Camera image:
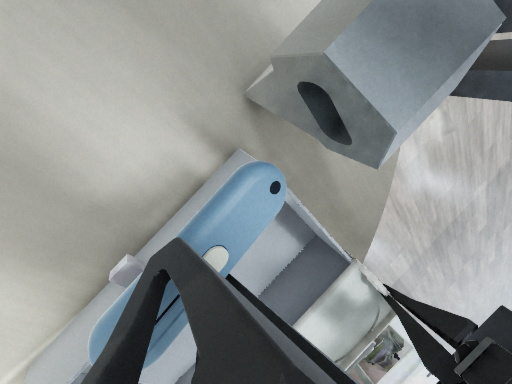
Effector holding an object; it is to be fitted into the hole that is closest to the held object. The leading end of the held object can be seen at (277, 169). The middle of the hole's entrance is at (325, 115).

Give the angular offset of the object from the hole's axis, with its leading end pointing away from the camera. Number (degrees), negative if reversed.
13
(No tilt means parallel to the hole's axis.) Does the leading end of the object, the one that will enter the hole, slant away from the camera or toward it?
away
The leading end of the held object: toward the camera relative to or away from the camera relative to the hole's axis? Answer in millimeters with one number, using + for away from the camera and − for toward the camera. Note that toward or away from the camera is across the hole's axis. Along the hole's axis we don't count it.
11.7
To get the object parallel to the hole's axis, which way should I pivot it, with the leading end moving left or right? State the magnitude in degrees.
2° right
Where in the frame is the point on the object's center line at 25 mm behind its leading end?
(243, 209)
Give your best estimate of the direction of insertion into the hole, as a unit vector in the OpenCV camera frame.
[0.69, -0.73, -0.01]
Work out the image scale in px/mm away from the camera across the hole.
1.0
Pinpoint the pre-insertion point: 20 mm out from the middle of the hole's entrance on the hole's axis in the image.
(293, 149)
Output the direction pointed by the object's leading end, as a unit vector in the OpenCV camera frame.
[0.64, -0.74, 0.22]
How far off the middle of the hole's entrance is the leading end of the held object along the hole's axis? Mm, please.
29.7 mm
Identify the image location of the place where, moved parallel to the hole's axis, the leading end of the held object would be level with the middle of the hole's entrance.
(319, 124)
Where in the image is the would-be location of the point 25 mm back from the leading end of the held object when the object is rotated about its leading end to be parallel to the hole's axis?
(241, 207)
